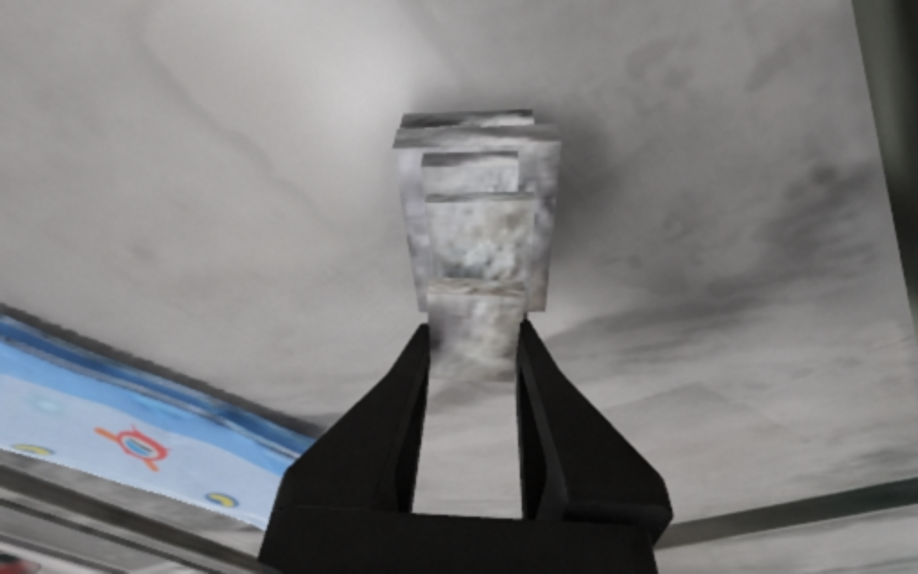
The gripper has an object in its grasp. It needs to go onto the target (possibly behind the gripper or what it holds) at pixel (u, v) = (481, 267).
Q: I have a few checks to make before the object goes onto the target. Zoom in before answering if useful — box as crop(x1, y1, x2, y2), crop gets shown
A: crop(300, 80, 640, 420)
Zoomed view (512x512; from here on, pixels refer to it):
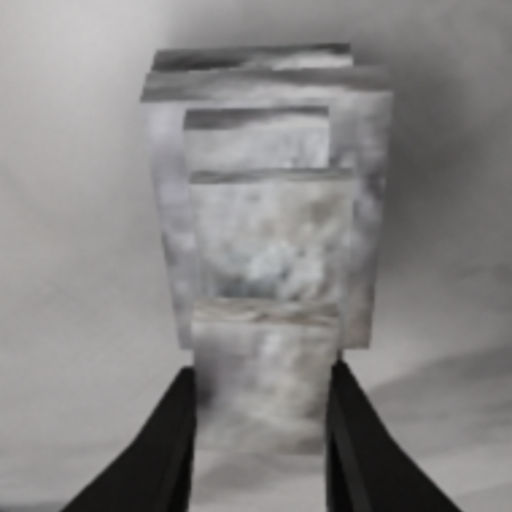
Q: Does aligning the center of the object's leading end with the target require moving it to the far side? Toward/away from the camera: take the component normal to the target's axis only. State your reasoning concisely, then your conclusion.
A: Leading end at (262, 367), target at (274, 281)
Gap along the axis ≈ 9.5 mm
Pushed straight on, it lands at (263, 336)
Its miss has a component of 55.1 px to the far side
Scale that way ≈ 3.14 px/mm
Offset = 55.1 / 3.14 = 17.5 mm
Final answer: no
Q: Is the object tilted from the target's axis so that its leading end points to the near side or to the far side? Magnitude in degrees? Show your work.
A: Leading end at (262, 367)
10 mm back along its center line: (261, 398)
If it were straight, that would be at (261, 402)
The difference has a component of 3.7 px to the near side
At about 2.91 px/mm, that's 3.7 / 2.91 = 1.3 mm
Its back end leans asin(1.3 / 10) = 7° that way, so its leading end points to the far side
Final answer: far side, 7 degrees
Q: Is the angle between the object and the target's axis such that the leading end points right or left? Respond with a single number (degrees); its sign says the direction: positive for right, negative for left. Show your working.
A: Leading end at (262, 367)
10 mm back along its center line: (261, 398)
If it were straight, that would be at (261, 402)
The difference has a component of 0.0 px right
At about 4.61 px/mm, that's 0.0 / 4.61 = 0.0 mm
Its back end leans asin(0.0 / 10) = 0° that way
Final answer: 0
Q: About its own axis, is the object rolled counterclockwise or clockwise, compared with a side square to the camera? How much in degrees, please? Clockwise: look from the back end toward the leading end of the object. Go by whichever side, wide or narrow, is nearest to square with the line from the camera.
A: clockwise, 1 degree
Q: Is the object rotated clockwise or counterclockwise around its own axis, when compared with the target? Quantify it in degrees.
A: clockwise, 4 degrees
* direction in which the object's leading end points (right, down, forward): [0.04, -0.61, 0.79]
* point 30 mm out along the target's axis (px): (272, 388)
